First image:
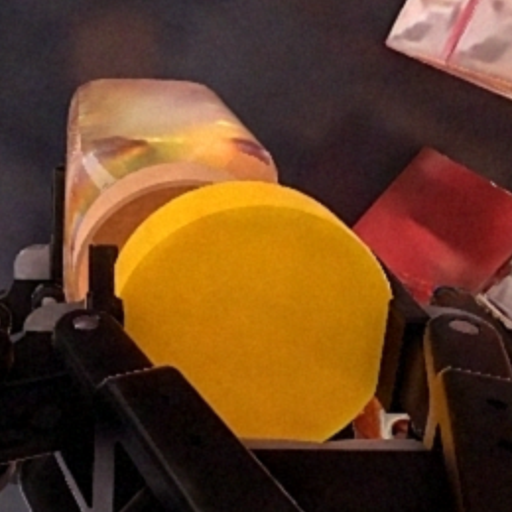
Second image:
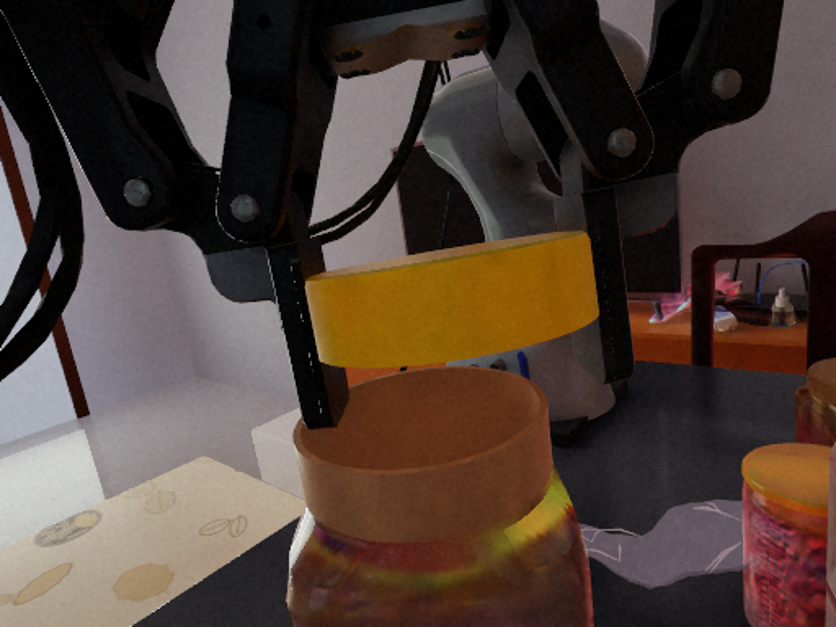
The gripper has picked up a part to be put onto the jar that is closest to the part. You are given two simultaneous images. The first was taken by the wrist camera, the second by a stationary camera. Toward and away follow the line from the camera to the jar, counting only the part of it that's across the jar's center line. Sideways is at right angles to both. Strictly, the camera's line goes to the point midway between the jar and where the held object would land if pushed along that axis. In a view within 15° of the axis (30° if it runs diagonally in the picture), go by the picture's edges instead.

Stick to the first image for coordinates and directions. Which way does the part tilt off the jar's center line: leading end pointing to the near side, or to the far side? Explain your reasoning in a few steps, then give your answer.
Leading end at [237, 307]
10 mm back along its center line: [246, 328]
If it were straight, that would be at [247, 331]
The difference has a component of 2.9 px to the near side
At about 4.07 px/mm, that's 2.9 / 4.07 = 0.7 mm
Its rear end leans asin(0.7 / 10) = 4° that way, so its leading end points to the far side
Final answer: Far side
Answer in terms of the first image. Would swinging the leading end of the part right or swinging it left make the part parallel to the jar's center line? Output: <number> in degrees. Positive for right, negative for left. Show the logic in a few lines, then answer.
Leading end at [237, 307]
10 mm back along its center line: [246, 328]
If it were straight, that would be at [247, 331]
The difference has a component of 0.1 px left
At about 4.8 px/mm, that's 0.1 / 4.8 = 0.0 mm
Its rear end leans asin(0.0 / 10) = 0° that way
Final answer: 0
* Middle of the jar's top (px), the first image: [182, 282]
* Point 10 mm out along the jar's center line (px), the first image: [188, 302]
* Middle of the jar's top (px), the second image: [418, 407]
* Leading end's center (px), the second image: [454, 327]
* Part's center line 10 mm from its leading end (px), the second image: [446, 280]
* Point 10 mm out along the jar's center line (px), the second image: [412, 363]
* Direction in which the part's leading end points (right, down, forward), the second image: [0.17, 0.98, 0.14]
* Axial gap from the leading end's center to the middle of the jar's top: 16.0 mm
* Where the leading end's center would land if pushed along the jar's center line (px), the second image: [463, 397]
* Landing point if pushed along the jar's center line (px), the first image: [222, 274]
